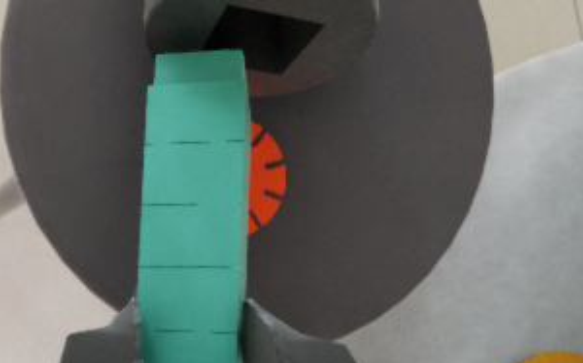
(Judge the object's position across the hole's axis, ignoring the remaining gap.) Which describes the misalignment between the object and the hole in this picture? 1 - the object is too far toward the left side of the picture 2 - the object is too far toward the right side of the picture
1

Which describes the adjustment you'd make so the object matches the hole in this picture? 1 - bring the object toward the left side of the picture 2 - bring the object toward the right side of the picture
2

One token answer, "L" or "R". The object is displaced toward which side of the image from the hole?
L

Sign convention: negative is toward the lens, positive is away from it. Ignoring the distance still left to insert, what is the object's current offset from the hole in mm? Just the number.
3

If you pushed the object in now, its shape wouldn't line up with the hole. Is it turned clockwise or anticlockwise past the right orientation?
It's turned anticlockwise past it.

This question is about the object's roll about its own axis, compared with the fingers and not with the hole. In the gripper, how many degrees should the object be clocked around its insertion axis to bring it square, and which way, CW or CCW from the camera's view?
14° CW

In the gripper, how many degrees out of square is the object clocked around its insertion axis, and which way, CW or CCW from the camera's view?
14° CCW

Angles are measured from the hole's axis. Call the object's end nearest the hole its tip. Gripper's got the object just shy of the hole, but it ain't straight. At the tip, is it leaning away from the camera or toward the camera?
Toward
